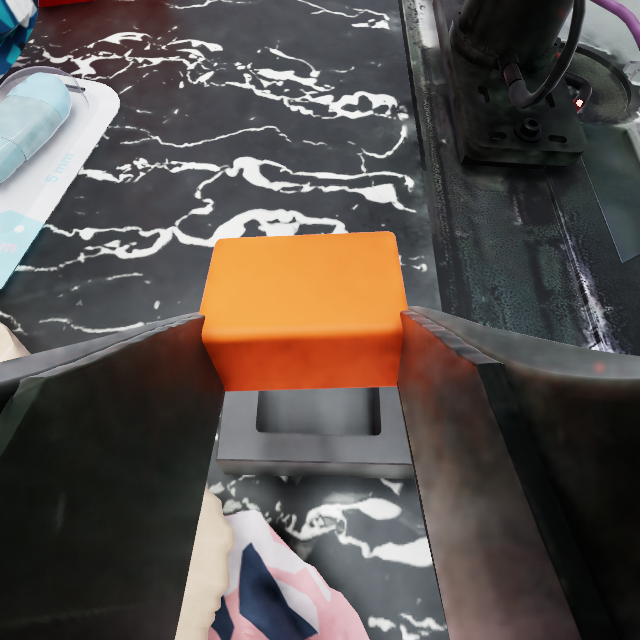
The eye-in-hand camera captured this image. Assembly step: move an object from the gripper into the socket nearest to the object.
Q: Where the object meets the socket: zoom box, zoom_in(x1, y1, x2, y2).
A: zoom_in(130, 250, 490, 610)
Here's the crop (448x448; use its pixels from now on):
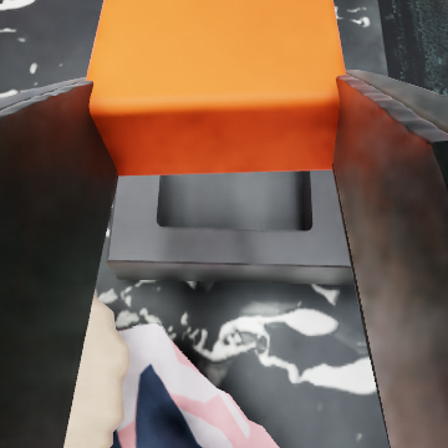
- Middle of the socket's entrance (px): (235, 174)
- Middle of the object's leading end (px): (223, 110)
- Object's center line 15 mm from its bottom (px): (218, 60)
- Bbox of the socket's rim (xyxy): [155, 122, 313, 231]
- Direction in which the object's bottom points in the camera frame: [0.05, 0.65, 0.76]
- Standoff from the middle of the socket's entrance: 57.0 mm
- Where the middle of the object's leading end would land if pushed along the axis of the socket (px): (216, 197)
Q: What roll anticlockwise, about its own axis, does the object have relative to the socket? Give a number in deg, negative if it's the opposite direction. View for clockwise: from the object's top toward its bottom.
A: 1
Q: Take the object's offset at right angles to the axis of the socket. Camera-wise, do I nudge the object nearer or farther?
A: farther
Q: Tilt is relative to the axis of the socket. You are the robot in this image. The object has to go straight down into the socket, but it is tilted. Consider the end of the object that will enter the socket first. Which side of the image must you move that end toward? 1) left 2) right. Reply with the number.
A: 1
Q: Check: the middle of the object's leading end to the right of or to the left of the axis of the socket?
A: Left
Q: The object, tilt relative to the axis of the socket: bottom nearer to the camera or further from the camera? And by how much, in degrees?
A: 11° nearer
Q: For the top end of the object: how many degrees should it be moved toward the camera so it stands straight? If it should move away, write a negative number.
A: +11°
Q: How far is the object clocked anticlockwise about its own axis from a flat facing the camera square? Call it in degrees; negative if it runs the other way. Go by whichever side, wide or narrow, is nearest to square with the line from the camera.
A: -6
